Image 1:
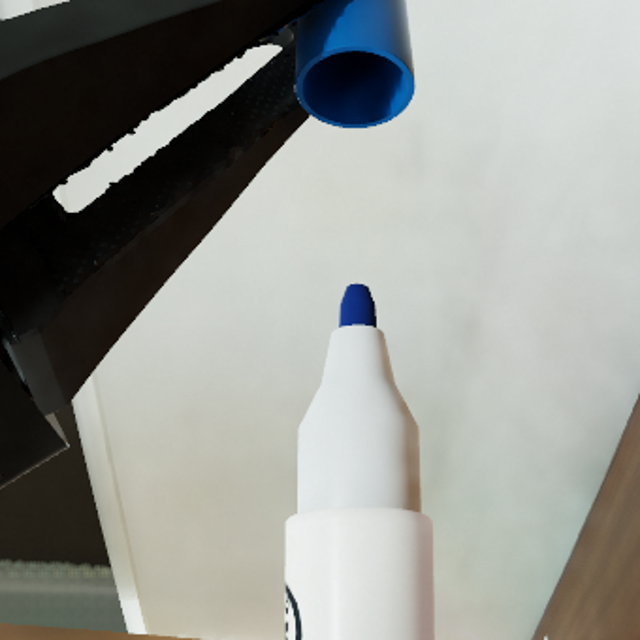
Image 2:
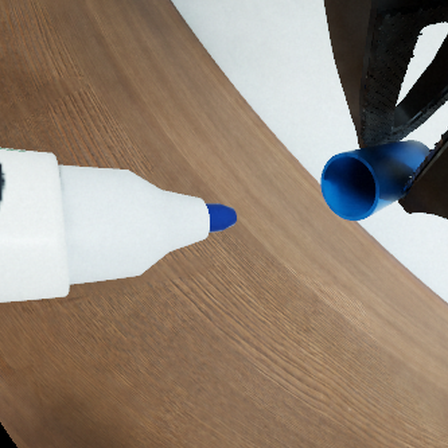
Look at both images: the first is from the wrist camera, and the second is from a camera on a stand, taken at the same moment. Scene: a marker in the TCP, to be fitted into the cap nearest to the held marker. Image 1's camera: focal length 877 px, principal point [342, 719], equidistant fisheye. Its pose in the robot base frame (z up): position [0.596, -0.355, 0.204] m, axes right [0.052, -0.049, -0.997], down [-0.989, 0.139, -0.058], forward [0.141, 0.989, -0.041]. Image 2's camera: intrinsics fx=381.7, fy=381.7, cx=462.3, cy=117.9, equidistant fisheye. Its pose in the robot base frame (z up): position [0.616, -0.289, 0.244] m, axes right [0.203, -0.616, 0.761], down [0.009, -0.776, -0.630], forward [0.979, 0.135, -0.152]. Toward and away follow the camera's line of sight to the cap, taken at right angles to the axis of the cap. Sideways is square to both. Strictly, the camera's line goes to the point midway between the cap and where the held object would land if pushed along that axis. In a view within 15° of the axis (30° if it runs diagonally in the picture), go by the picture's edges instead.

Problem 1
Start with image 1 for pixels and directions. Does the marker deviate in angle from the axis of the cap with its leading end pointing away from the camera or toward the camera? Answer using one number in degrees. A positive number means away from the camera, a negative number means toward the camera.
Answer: -11
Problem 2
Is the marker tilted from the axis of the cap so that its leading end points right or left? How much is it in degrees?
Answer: Right, 1 degree
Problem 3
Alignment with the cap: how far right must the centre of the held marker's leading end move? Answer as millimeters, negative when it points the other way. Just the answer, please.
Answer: +0.3
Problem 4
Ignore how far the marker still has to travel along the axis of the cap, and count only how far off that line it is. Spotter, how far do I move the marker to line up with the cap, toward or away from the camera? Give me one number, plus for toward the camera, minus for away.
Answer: +1.6 mm
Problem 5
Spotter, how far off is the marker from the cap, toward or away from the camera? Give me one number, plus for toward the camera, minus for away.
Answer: -1.6 mm
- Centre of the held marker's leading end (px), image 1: [357, 283]
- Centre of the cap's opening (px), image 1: [355, 89]
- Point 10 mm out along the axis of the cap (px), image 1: [356, 139]
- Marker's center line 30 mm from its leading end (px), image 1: [359, 543]
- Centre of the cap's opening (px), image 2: [348, 187]
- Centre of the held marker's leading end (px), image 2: [235, 215]
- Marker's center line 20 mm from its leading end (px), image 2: [111, 223]
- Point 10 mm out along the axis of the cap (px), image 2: [322, 196]
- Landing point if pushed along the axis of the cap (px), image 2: [344, 180]
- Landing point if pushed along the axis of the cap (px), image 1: [352, 97]
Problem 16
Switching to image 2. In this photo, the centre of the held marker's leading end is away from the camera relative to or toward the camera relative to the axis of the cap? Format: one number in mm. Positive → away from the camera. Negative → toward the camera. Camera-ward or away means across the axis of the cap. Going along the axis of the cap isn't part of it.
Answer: +0.3
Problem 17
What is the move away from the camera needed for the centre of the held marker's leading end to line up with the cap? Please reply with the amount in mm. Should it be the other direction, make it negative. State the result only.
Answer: -0.3
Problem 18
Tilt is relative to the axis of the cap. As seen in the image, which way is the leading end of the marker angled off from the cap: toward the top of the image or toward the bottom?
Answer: bottom
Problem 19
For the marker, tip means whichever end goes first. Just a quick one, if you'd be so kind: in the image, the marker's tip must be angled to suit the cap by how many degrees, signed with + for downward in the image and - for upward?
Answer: -10°
